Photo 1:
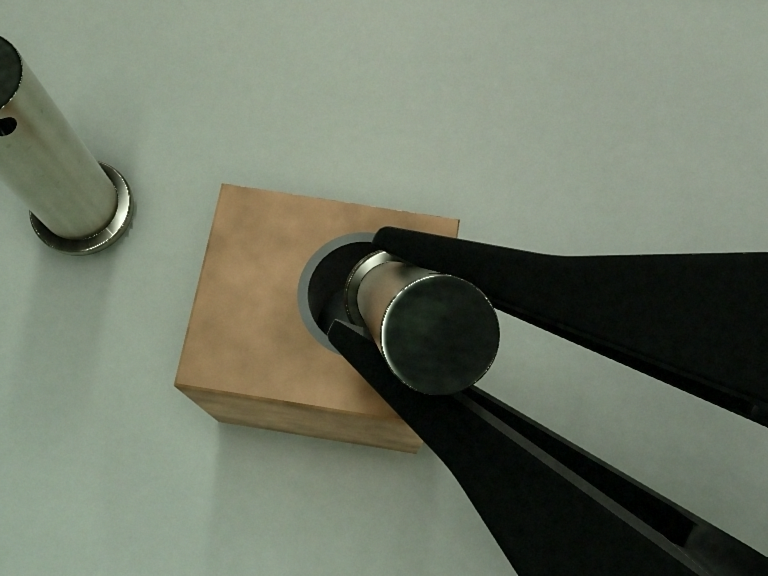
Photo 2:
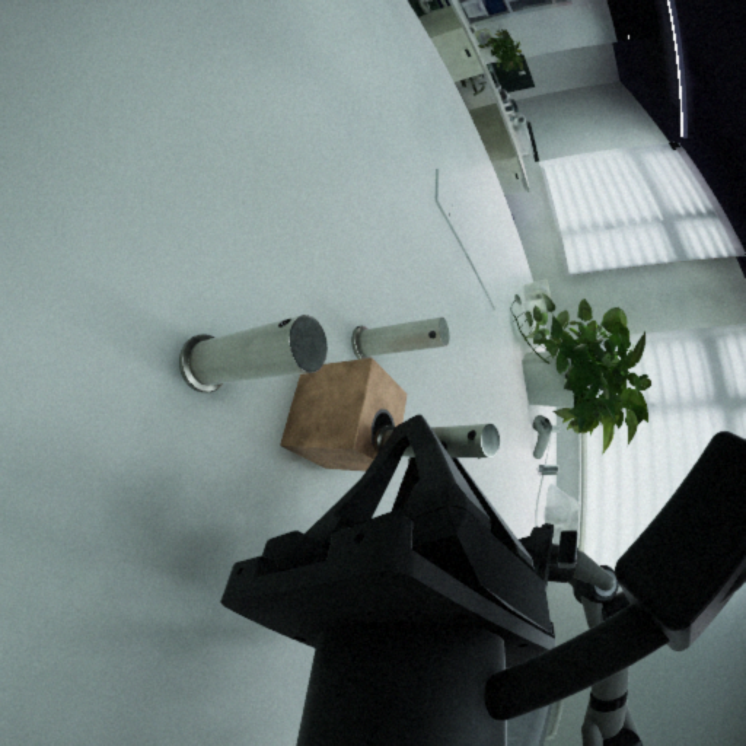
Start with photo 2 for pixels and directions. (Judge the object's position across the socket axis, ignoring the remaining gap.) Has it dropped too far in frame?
Yes
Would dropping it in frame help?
No
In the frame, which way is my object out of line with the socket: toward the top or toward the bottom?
bottom
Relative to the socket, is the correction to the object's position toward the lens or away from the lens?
Away from the lens
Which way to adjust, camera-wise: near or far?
Far.
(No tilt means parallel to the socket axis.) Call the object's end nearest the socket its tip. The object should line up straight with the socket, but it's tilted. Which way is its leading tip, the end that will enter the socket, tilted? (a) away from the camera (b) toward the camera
a
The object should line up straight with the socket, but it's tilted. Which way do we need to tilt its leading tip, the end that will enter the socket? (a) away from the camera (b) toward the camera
b
